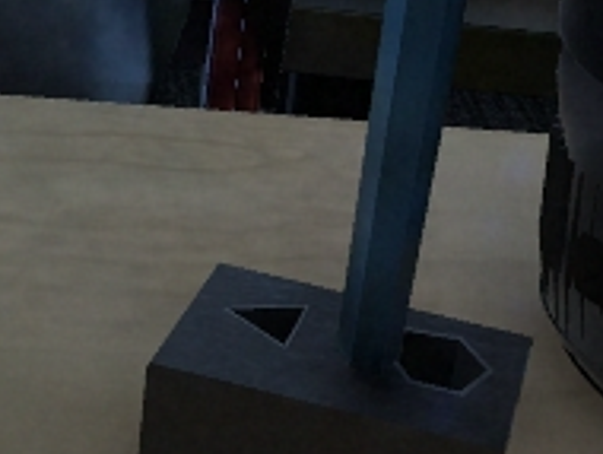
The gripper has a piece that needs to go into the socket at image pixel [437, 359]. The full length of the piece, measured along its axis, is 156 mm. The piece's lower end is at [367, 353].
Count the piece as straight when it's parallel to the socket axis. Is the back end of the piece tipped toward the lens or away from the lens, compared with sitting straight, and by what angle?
Toward the lens, 13°
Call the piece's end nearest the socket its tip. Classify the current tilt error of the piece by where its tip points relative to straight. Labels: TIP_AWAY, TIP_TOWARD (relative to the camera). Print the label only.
TIP_AWAY
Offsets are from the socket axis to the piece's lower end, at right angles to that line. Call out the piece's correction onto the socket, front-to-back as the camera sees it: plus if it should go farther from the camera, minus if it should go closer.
+3.0 mm
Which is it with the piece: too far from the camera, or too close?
Too close to the camera, 3.0 mm.
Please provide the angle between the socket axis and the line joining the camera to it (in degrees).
58
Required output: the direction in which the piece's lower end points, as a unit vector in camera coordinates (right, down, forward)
[-0.13, 0.78, 0.61]
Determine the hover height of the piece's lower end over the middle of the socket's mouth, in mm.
1.0
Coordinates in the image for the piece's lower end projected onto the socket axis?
[438, 352]
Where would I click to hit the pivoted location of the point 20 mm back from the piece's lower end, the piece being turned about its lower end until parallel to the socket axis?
[394, 190]
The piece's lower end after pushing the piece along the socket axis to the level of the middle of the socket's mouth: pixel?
[365, 361]
